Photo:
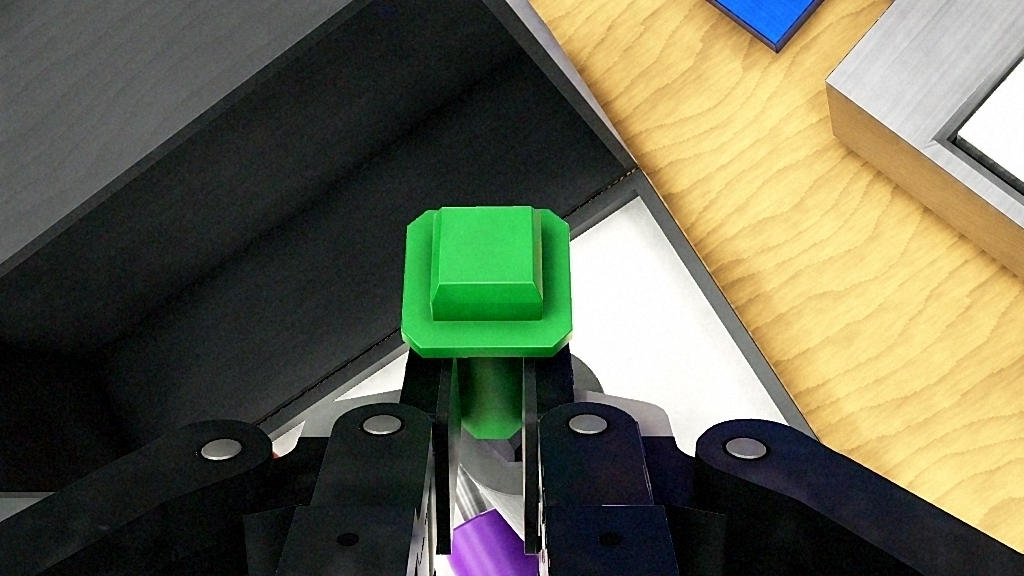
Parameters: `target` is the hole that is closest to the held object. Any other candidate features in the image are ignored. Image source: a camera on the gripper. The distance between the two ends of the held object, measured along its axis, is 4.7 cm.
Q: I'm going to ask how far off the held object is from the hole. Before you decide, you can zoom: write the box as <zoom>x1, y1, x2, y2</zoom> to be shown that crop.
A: <zoom>300, 190, 650, 540</zoom>
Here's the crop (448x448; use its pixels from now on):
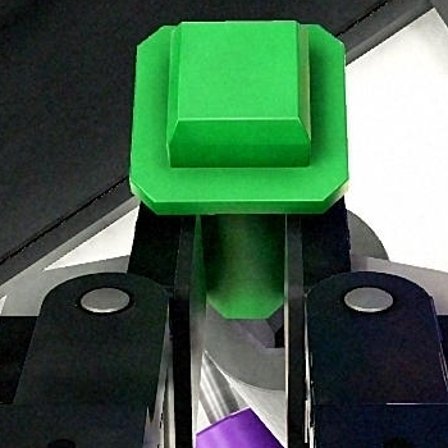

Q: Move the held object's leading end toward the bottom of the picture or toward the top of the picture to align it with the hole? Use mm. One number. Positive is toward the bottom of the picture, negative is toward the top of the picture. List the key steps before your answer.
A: Leading end at (247, 274), hole at (290, 290)
Gap along the axis ≈ 13.3 mm
Pushed straight in, it lands at (268, 307)
Its miss has a component of 14.5 px toward the bottom of the picture
Scale that way ≈ 6.81 px/mm
Offset = 14.5 / 6.81 = 2.1 mm
Final answer: -2.1

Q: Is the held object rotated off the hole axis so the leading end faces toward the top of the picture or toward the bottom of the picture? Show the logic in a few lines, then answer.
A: Leading end at (247, 274)
30 mm back along its center line: (241, 152)
If it were straight, that would be at (188, 183)
The difference has a component of 29.5 px toward the top of the picture
At about 7.99 px/mm, that's 29.5 / 7.99 = 3.7 mm
Its tail end leans asin(3.7 / 30) = 7° that way, so its leading end points toward the bottom of the picture
Final answer: Down

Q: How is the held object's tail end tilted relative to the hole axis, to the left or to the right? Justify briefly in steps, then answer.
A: Leading end at (247, 274)
30 mm back along its center line: (241, 152)
If it were straight, that would be at (188, 183)
The difference has a component of 51.8 px to the right
At about 8.56 px/mm, that's 51.8 / 8.56 = 6.1 mm
Its tail end leans asin(6.1 / 30) = 12° that way, so its leading end points to the left
Final answer: Right

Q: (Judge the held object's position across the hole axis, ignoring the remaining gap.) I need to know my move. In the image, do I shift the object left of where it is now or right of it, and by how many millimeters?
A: Right of it, 3.1 mm

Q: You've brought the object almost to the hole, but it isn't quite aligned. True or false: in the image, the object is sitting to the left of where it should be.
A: True

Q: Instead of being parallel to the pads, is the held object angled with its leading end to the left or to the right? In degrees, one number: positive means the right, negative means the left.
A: 0

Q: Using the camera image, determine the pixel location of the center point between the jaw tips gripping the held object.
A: (244, 223)

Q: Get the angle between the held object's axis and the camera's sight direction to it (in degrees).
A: 27

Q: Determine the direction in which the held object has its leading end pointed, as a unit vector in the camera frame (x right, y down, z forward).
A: [0.01, 0.55, 0.84]
